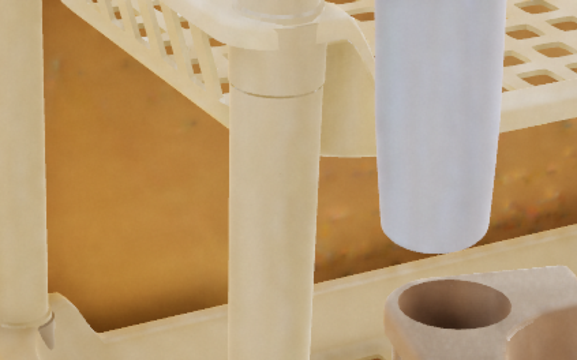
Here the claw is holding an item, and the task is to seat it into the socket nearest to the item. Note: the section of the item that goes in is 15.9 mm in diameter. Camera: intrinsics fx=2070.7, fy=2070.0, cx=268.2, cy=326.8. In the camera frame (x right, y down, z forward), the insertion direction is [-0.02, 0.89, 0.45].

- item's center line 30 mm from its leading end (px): [439, 35]
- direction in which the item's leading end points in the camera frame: [0.03, 0.80, 0.60]
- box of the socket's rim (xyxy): [397, 279, 511, 330]
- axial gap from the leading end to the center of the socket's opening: 13.2 mm
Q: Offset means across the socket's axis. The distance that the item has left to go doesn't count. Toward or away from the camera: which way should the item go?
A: Away from the camera
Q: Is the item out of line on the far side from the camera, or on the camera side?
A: On the camera side, 1.7 mm.
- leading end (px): [434, 224]
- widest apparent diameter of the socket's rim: 114 px
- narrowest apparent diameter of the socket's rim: 50 px
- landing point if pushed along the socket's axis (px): [429, 308]
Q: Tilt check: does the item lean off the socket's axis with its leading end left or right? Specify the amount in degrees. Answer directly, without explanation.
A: right, 1.5 deg
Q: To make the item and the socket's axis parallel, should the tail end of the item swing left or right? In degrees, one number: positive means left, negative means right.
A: -1.5
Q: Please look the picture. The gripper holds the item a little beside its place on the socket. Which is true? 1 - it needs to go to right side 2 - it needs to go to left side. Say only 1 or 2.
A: 1
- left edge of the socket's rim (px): [397, 301]
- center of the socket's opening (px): [454, 304]
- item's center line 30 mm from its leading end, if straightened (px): [446, 19]
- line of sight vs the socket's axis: 63.8 deg
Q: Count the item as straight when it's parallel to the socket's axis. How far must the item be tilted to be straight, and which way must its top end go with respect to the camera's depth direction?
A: 10.0 degrees, top end away from the camera
